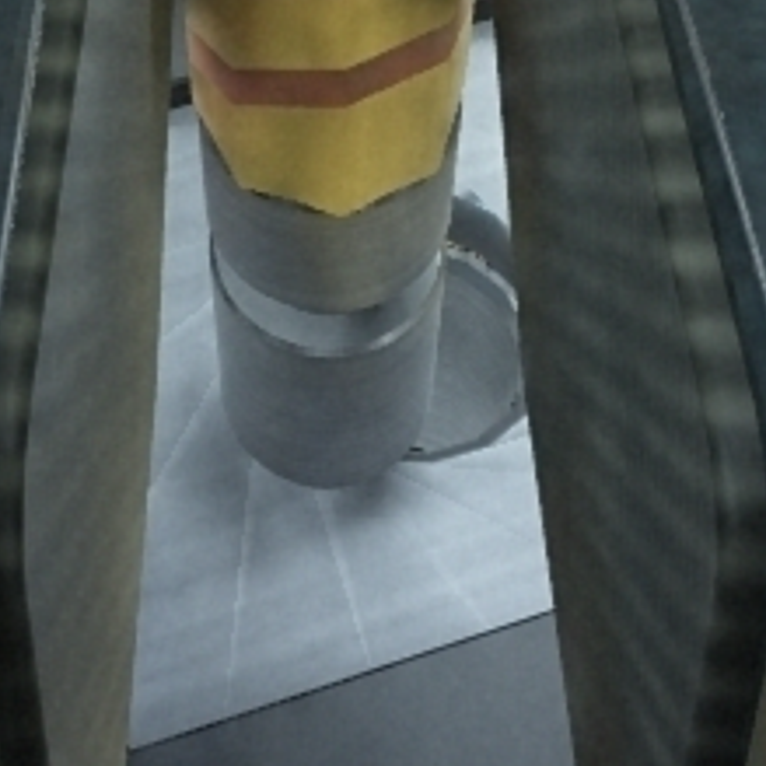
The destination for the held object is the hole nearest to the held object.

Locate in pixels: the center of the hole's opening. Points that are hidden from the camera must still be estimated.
[411, 319]

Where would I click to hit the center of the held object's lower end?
[325, 402]

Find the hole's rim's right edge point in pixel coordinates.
[549, 325]

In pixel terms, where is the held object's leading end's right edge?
[421, 407]

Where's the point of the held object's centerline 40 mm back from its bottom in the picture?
[329, 29]

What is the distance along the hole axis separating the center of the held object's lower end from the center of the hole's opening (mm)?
1.7 mm

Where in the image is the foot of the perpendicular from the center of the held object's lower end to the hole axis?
[412, 307]

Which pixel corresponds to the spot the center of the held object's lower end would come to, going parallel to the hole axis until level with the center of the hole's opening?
[326, 414]

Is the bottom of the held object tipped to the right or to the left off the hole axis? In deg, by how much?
Left, 1 degree

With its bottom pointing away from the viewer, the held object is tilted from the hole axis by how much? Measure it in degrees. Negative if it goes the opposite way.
0

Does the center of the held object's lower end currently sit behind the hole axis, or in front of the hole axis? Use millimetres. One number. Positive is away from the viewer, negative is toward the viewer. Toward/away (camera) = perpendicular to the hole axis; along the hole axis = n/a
-6.1
